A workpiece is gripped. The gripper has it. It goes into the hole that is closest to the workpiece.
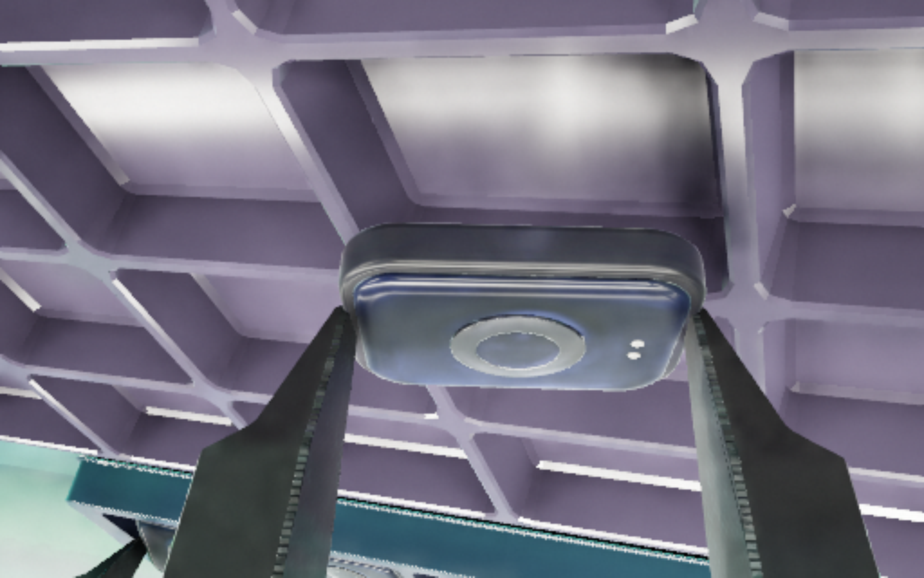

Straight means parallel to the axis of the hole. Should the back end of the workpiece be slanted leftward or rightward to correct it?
It should be slanted leftward.
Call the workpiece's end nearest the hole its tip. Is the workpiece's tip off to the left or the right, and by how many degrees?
The left, 14°
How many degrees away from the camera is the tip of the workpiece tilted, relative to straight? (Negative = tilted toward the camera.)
-2°
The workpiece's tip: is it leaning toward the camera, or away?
toward
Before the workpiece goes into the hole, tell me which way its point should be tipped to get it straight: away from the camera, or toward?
Away
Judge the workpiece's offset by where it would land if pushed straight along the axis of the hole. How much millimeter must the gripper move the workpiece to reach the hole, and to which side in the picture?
5.6 mm to the left
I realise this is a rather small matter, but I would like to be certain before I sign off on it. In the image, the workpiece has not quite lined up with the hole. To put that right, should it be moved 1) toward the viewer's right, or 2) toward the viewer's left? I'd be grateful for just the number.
2
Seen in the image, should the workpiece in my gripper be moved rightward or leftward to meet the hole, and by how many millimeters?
Leftward, 5.6 mm
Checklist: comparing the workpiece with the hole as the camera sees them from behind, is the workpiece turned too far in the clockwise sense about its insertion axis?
Yes
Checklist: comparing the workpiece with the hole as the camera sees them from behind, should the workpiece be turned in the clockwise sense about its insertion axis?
No
